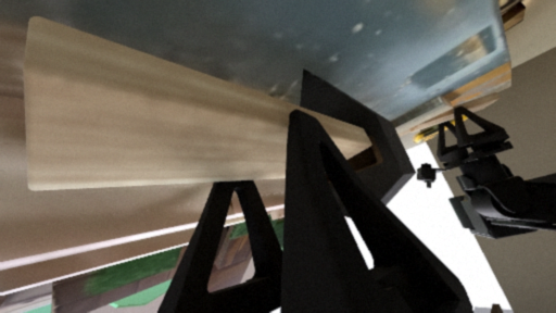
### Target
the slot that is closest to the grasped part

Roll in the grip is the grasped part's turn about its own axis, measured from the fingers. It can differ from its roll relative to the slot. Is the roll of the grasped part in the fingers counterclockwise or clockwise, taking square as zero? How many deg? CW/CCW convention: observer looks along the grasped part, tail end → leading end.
counterclockwise, 6°
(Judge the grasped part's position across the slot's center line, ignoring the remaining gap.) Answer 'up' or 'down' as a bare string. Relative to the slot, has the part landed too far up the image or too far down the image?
up
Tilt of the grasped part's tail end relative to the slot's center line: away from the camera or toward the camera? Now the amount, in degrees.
away, 1°
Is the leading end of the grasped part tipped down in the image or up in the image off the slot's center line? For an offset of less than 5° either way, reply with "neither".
neither
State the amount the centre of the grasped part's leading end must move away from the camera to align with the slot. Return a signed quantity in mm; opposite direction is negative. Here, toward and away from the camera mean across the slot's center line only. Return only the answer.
+0.8
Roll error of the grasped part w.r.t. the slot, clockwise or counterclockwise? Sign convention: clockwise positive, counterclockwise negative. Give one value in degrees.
-6
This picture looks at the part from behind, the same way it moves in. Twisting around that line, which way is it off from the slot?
Counterclockwise.
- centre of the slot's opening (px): [339, 164]
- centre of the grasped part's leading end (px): [338, 154]
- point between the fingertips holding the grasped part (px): [263, 142]
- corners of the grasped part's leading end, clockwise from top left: [310, 161], [363, 127], [373, 145], [317, 177]
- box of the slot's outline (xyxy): [308, 138, 378, 186]
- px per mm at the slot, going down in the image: 1.4
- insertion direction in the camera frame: [0.67, 0.02, 0.74]
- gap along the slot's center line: 2.9 mm
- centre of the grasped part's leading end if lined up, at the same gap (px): [337, 164]
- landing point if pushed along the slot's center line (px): [340, 154]
